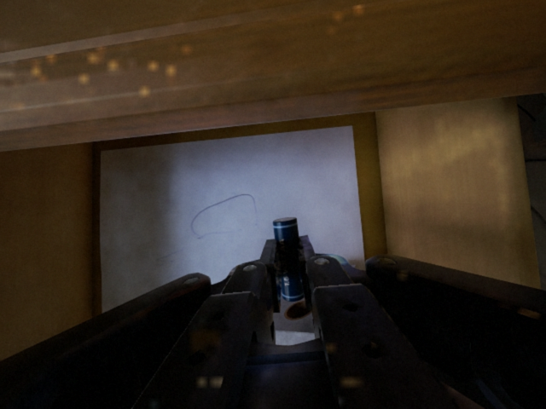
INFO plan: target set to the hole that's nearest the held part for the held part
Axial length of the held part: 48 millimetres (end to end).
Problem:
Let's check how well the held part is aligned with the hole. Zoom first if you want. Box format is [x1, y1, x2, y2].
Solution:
[230, 210, 370, 350]
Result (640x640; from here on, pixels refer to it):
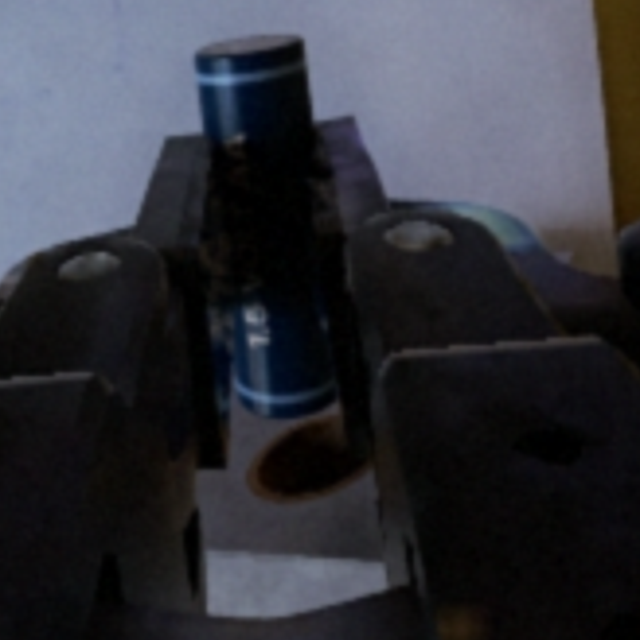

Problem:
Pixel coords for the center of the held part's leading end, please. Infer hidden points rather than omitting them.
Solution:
[290, 395]

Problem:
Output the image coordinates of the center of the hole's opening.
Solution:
[316, 454]

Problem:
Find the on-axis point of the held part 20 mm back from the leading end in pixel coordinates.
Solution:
[271, 251]

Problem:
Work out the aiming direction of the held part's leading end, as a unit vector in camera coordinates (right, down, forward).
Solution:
[0.13, 0.99, 0.08]

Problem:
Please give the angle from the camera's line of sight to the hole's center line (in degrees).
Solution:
65

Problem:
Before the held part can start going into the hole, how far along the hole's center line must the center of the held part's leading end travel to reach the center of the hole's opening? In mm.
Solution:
9 mm

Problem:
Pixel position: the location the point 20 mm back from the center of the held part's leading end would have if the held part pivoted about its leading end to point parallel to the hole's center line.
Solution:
[237, 251]

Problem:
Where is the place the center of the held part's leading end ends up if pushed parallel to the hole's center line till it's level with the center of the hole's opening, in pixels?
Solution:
[314, 463]

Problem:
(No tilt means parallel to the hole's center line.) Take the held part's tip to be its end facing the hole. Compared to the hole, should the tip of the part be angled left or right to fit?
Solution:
Right.

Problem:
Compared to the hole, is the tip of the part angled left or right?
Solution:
Left.

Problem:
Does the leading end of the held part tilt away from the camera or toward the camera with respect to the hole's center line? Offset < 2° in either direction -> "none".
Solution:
Away

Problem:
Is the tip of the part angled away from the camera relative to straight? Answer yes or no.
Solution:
yes

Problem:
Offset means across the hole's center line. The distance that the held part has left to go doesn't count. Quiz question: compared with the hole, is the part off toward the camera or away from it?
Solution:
Toward it

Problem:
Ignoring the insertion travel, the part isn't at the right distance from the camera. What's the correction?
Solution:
Move it farther from the camera.

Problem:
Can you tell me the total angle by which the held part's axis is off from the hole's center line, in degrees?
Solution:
16
